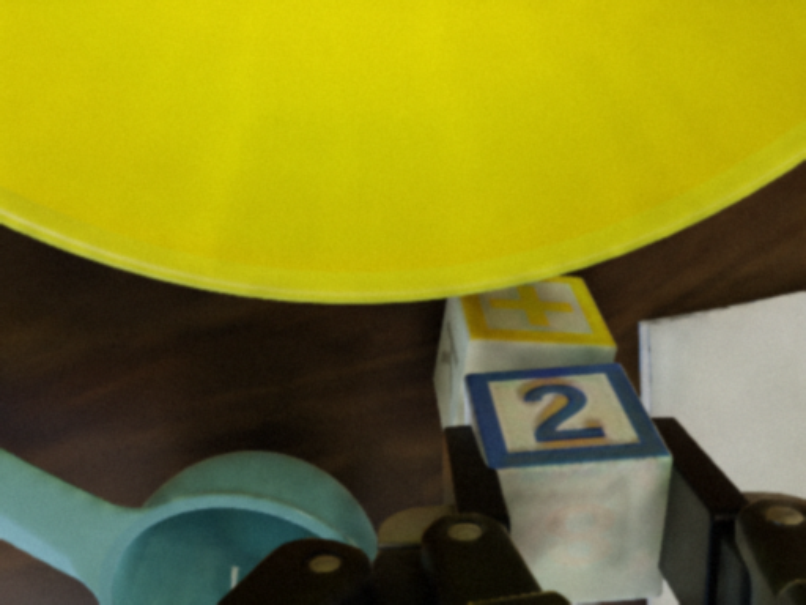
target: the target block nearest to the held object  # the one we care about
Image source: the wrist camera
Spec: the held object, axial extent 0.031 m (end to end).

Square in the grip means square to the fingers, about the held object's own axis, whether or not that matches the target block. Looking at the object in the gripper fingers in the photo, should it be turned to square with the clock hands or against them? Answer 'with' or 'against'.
with
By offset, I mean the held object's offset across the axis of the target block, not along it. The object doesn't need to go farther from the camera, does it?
No, it doesn't.
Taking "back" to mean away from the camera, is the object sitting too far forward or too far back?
too far back
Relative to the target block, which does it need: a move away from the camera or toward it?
toward
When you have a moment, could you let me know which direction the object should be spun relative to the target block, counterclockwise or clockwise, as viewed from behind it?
Clockwise
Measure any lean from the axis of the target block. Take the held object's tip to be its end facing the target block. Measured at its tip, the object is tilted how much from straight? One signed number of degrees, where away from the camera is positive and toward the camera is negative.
+5.0°
